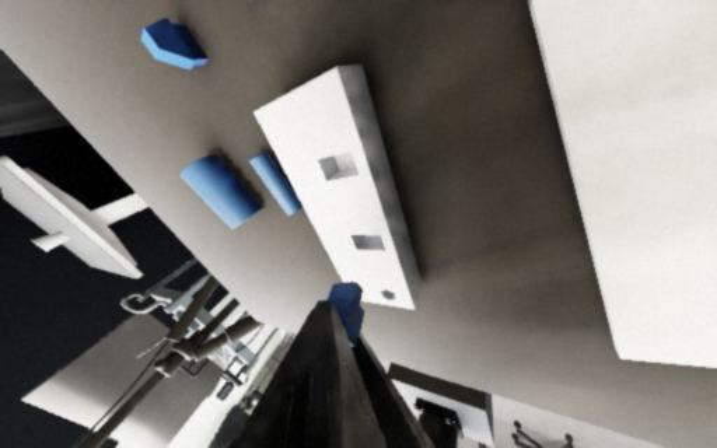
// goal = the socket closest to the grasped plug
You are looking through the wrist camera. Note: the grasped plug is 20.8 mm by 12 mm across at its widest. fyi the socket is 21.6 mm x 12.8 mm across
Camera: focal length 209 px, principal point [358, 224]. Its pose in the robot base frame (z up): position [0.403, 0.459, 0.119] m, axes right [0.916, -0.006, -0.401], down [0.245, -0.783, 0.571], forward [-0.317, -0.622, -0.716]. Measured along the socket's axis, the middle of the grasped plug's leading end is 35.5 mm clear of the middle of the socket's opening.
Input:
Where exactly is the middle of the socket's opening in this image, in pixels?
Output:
[367, 242]

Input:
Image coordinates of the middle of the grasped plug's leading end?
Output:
[346, 287]

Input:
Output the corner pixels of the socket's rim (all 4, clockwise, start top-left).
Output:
[350, 235], [380, 234], [385, 250], [356, 249]

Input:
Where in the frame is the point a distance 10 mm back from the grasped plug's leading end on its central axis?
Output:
[341, 304]

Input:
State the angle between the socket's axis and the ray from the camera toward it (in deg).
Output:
47

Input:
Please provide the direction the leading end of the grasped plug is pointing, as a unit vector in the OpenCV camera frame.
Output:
[0.22, -0.65, 0.73]

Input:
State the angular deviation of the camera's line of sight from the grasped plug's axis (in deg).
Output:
60

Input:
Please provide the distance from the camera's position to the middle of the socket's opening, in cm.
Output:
13.6 cm

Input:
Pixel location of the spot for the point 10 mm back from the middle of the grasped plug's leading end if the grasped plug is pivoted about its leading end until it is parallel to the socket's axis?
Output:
[337, 303]

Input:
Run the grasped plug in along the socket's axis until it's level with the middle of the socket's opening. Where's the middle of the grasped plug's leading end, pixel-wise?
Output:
[370, 243]

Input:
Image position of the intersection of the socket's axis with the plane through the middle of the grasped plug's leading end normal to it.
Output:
[342, 285]

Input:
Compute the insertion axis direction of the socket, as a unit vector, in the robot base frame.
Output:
[0.00, 0.00, -1.00]

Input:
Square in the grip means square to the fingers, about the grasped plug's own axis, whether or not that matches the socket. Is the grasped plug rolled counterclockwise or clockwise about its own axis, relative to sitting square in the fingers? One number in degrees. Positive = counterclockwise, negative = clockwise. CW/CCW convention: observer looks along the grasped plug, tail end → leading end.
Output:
-7

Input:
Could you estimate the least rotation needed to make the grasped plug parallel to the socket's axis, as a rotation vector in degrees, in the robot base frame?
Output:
[-3, -11, 0]

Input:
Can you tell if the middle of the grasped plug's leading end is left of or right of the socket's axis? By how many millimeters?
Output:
2.0 mm right
